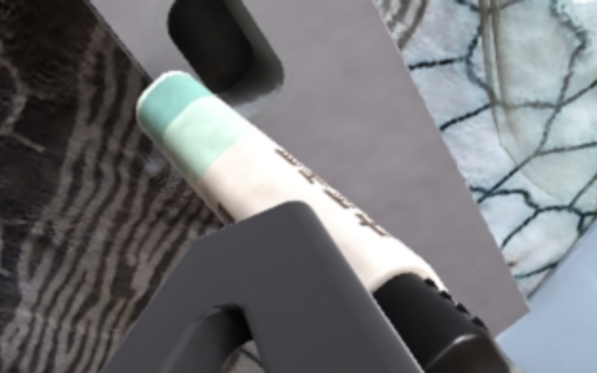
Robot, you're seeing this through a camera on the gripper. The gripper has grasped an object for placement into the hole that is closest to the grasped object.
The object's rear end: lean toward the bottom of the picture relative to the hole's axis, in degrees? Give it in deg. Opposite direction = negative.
+1

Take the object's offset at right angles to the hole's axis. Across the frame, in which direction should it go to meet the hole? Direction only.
right

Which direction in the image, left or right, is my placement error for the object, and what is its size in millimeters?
Left, 7 mm

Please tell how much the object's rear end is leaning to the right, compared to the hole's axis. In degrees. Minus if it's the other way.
+4

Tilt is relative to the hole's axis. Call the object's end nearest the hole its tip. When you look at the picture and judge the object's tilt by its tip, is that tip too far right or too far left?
The tip is too far left.

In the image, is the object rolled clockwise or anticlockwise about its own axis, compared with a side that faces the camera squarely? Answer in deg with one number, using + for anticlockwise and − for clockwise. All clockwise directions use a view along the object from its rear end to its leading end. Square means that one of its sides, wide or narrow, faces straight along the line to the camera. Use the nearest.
-4

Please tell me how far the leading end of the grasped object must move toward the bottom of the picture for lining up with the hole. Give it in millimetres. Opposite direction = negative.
-13

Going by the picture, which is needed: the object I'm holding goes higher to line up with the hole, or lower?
higher

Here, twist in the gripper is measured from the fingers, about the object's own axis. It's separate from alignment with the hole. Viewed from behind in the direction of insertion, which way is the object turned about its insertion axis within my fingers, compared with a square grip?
Anticlockwise

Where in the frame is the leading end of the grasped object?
[192, 132]

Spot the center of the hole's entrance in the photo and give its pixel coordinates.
[228, 51]

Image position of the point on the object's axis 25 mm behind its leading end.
[249, 187]

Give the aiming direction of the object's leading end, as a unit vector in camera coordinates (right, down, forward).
[-0.37, -0.52, 0.77]

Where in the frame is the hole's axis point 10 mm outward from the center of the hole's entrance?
[248, 65]

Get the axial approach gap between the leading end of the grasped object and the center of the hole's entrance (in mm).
2

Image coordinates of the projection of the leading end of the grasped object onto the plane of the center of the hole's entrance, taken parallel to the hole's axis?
[189, 129]

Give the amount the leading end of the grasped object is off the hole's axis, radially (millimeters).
15
